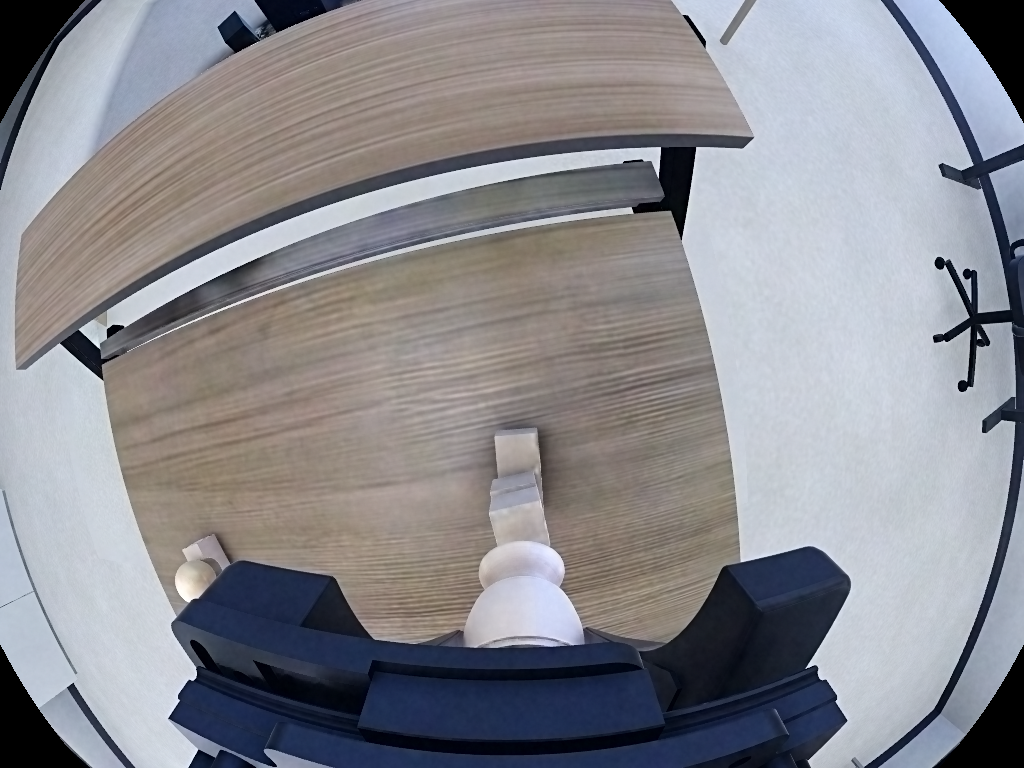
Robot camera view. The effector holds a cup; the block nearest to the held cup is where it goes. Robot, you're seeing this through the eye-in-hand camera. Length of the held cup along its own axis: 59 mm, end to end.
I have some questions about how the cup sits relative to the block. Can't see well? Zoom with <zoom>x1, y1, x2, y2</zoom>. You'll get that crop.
<zoom>430, 440, 650, 660</zoom>
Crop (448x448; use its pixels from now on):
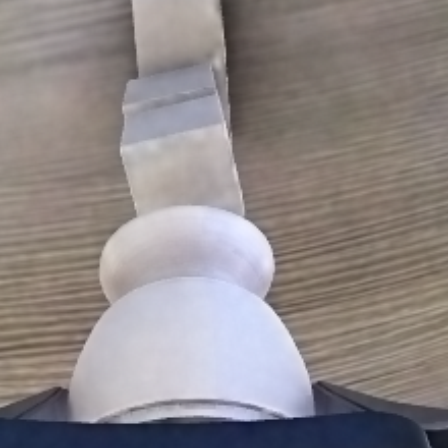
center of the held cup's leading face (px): [186, 268]
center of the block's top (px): [183, 185]
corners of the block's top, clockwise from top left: [117, 148], [223, 123], [247, 219], [144, 242]
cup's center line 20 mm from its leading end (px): [188, 329]
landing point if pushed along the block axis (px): [183, 209]
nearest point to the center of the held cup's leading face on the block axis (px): [186, 241]
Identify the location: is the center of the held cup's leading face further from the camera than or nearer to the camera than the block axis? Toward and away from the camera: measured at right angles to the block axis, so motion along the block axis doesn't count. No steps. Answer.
further
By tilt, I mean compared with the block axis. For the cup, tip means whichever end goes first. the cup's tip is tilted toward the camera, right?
yes
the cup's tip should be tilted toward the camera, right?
no
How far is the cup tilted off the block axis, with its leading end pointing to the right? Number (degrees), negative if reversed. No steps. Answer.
0.9
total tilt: 14.9°
